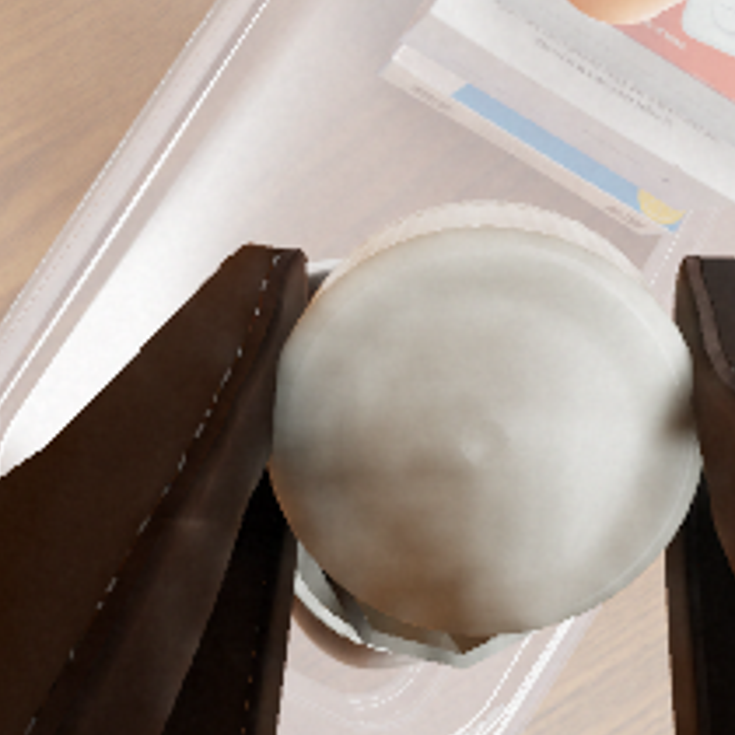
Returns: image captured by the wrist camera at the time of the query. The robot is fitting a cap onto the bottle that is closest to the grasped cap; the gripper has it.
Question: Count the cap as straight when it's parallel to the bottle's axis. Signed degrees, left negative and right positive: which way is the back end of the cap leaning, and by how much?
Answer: -12.9°

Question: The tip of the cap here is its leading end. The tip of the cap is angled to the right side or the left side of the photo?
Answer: It is angled to the right side.

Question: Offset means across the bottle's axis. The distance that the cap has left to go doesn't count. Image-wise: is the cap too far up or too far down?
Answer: Too far up

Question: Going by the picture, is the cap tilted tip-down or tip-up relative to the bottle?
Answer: tip-up

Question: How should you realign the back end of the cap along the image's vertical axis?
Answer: Tilt it up

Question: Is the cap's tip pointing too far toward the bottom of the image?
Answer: No
